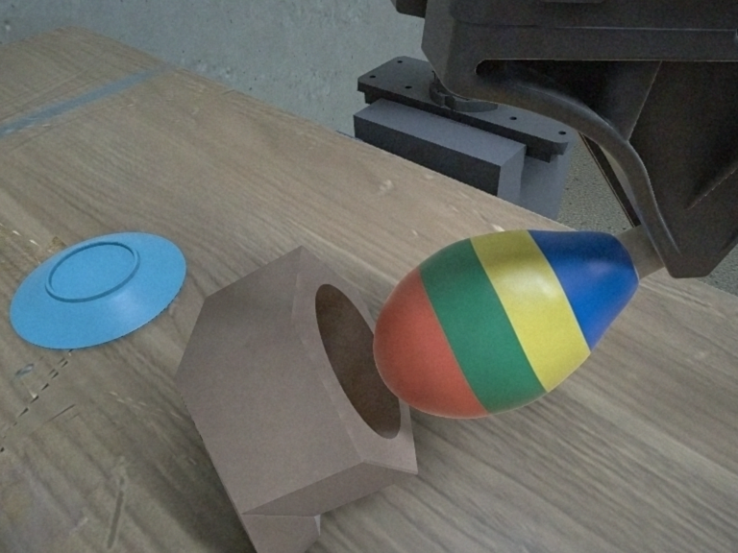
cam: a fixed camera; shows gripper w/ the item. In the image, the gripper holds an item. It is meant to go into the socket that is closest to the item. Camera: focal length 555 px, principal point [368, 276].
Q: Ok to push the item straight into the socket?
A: No. Shift the item 7 mm toward the top of the picture and 5 mm nearer to the camera. Then push it straight in.
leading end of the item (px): [381, 372]
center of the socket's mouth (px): [360, 358]
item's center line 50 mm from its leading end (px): [515, 309]
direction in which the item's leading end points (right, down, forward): [-0.87, 0.45, 0.22]
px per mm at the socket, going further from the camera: 0.9
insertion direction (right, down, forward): [-0.86, 0.44, 0.23]
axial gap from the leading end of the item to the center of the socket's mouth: 3 mm
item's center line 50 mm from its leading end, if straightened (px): [515, 309]
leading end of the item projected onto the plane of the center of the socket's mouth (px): [373, 375]
